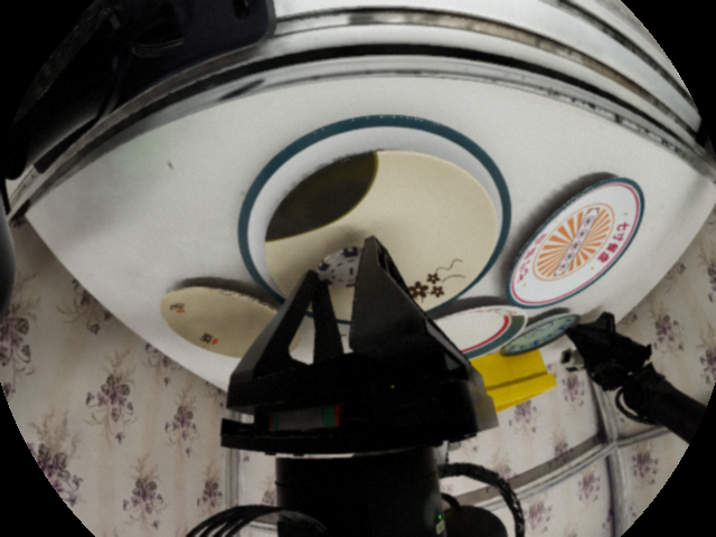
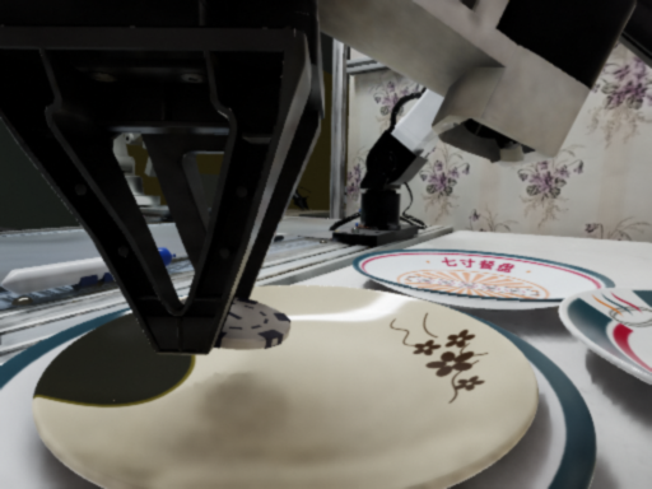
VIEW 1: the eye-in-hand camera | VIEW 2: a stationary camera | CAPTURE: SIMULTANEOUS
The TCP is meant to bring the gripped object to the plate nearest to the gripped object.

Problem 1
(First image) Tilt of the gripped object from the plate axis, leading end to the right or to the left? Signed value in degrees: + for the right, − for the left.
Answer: -6
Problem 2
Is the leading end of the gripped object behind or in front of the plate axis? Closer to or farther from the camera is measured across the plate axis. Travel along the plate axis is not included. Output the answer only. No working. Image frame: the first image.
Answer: in front
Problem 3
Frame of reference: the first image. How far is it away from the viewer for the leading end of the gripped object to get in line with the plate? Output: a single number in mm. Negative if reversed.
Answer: 11.5
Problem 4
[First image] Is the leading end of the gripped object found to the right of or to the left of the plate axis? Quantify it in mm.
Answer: 22.2 mm left
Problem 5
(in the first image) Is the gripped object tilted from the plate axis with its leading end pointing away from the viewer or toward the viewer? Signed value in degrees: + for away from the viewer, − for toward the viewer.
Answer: -9
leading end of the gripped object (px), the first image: (350, 266)
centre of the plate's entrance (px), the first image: (386, 263)
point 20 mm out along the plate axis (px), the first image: (390, 288)
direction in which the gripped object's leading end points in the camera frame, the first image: [-0.18, -0.84, 0.51]
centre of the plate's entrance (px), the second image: (297, 335)
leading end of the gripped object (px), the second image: (230, 323)
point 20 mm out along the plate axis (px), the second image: (297, 282)
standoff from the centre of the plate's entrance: 9.2 mm
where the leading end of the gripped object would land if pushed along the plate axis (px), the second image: (230, 350)
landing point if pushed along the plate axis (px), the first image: (349, 255)
